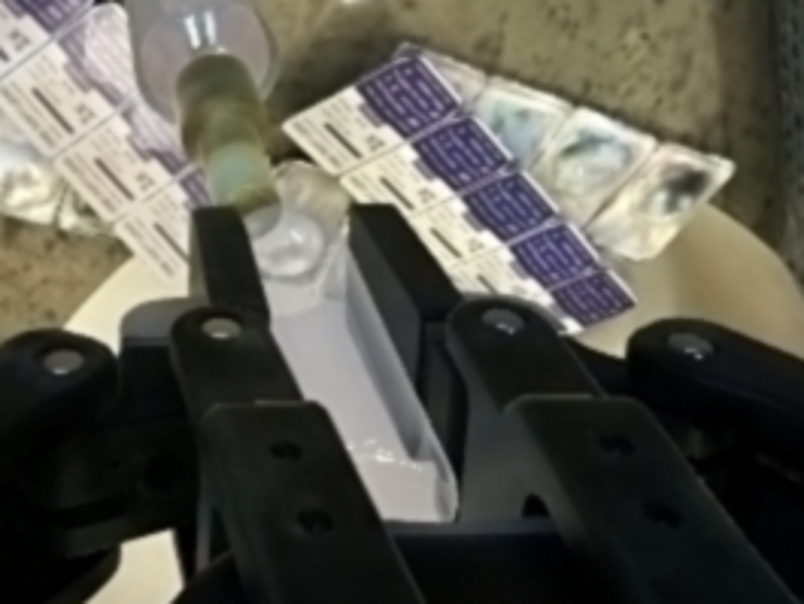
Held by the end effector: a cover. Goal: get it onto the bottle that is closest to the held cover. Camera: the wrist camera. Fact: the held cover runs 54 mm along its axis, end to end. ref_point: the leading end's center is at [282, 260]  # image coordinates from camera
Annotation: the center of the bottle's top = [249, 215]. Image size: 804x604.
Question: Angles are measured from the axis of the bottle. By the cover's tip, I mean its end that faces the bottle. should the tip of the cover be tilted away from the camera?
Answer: no

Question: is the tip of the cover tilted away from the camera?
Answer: yes

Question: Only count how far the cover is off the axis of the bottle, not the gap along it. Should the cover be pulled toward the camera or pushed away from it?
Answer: pushed

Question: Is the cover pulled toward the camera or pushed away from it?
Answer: pulled

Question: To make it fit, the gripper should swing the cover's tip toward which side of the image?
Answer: Right

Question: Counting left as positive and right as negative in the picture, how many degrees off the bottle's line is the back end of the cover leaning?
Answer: -1.6°

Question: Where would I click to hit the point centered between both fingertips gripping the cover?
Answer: [289, 263]

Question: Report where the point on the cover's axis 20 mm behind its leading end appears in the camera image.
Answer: [309, 333]

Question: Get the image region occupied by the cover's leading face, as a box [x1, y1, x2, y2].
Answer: [217, 203, 347, 316]

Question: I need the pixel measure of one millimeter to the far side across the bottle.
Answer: 4.7

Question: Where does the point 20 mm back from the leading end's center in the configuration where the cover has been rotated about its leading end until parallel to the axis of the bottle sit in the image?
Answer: [307, 343]

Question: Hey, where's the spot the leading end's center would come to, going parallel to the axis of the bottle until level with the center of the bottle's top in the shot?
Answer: [264, 201]
